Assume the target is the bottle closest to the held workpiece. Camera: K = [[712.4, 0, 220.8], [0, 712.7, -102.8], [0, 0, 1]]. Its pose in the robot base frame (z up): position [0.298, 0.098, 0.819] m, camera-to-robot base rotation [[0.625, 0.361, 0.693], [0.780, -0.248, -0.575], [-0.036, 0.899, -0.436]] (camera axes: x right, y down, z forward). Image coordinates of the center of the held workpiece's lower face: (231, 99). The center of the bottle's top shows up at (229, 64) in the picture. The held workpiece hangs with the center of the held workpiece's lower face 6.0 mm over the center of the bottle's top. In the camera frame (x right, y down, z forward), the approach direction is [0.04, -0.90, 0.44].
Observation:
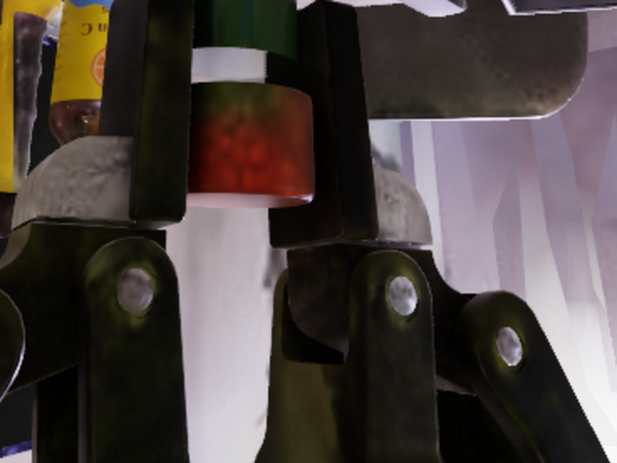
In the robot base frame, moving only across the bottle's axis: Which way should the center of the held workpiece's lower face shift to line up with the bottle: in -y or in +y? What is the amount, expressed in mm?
-y, 1.4 mm

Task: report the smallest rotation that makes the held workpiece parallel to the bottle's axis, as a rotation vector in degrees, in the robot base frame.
[2, 1, 0]

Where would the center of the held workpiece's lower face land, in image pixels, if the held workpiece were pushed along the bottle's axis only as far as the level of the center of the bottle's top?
(232, 62)

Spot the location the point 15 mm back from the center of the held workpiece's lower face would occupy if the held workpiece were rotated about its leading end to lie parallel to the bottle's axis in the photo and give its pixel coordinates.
(228, 199)

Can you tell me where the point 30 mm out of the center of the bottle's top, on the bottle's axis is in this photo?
(223, 265)

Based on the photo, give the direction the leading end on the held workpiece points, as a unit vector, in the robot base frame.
[0.02, -0.03, -1.00]

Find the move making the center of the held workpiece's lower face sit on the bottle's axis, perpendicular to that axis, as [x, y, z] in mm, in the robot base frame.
[1.0, -1.4, 0.0]

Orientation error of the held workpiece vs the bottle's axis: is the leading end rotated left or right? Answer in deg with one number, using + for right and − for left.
-1

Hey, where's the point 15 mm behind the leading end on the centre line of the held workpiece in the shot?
(230, 199)

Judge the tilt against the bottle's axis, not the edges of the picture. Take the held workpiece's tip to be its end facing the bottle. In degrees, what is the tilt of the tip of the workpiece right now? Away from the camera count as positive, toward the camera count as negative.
+2°

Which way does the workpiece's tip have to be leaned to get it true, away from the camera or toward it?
Toward
